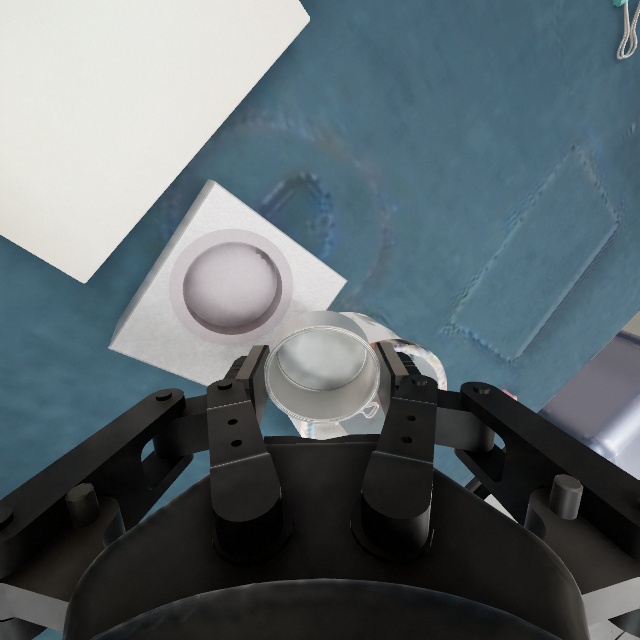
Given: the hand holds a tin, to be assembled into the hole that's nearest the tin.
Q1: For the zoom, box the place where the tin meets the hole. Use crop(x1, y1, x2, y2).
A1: crop(160, 150, 490, 480)
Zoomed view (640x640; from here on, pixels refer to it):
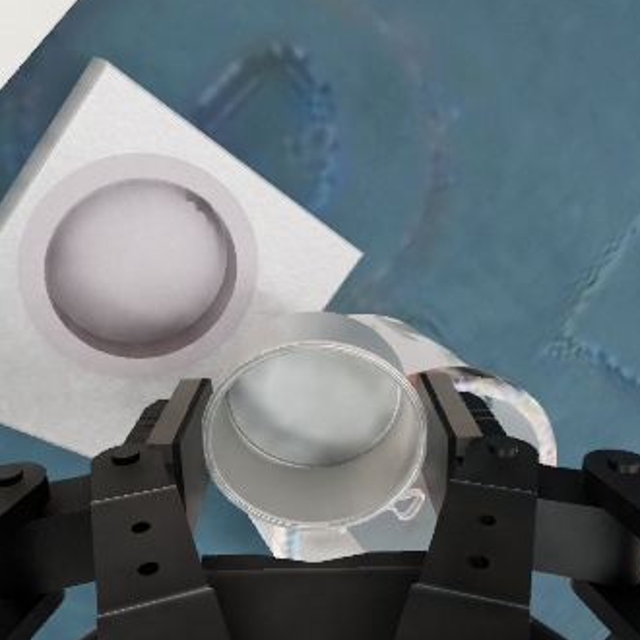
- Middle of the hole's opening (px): x=145, y=273
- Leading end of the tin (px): x=313, y=394
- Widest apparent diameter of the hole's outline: 193 px
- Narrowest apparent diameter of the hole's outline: 180 px
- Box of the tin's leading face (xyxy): [221, 309, 406, 469]
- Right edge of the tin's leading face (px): x=406, y=394
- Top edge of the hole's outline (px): x=135, y=178
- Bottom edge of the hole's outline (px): x=155, y=357
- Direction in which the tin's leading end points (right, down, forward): [-0.01, -0.43, 0.90]
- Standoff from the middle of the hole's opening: 34.5 mm
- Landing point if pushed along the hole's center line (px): x=270, y=339
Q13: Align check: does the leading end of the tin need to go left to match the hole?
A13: Yes
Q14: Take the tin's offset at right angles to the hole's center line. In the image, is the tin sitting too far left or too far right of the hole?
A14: Right
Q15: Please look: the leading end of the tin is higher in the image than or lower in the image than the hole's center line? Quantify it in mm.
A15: Lower, 25.3 mm
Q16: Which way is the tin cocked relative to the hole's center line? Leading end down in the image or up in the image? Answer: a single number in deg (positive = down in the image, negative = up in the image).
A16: -1
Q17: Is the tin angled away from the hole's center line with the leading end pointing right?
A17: Yes
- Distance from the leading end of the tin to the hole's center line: 42.2 mm
